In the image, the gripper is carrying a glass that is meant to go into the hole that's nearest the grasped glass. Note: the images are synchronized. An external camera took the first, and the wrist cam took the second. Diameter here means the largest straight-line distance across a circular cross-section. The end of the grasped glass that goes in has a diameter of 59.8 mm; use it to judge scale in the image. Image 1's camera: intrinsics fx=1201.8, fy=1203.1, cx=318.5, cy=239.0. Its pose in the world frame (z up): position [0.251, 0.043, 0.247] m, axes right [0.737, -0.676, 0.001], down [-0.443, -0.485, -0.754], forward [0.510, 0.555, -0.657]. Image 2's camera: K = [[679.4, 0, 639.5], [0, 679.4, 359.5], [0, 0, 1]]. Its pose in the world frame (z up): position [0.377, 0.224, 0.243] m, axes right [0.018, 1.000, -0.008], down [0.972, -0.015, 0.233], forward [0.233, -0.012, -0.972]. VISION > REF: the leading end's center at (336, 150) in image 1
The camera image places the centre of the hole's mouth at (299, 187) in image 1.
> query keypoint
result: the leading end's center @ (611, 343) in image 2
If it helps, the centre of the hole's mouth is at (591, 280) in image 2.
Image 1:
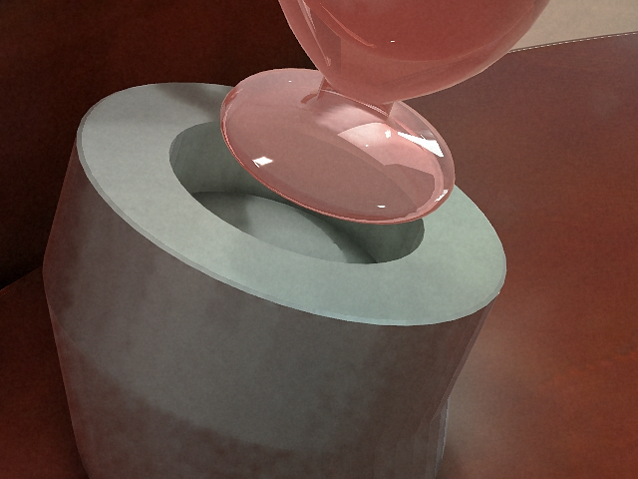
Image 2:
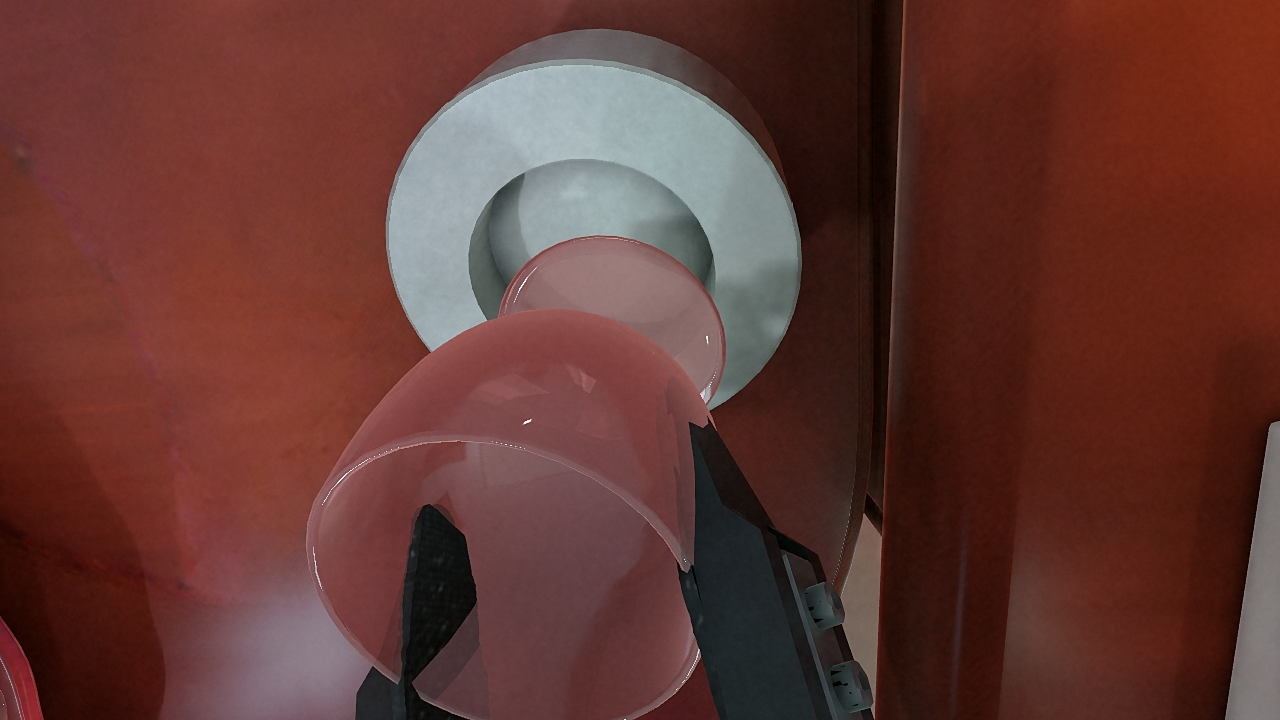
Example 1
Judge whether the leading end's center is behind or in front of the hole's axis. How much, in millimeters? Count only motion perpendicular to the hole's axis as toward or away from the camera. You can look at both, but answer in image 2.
behind, 14 mm
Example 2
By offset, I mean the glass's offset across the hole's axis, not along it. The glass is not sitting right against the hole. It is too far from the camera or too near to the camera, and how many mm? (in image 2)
Too far from the camera, by 14 mm.
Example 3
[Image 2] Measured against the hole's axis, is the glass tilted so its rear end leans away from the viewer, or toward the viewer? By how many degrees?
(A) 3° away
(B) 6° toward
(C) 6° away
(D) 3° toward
B
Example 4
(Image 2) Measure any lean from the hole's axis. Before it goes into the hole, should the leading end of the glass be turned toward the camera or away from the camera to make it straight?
toward
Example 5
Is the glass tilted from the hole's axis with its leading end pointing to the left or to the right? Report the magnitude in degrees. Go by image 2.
right, 6°
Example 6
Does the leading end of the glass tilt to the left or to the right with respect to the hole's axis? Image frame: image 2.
right
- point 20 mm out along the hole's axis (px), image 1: (326, 112)
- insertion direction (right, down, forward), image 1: [-0.32, 0.83, 0.46]
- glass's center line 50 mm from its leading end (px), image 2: (563, 455)
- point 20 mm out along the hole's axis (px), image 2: (580, 322)
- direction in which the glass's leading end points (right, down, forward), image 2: [0.15, -0.46, 0.87]
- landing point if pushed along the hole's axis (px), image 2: (613, 331)
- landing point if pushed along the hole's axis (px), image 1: (328, 170)
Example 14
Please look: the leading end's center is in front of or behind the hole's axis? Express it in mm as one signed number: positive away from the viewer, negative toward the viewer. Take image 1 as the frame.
15
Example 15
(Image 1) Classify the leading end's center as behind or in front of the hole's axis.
behind
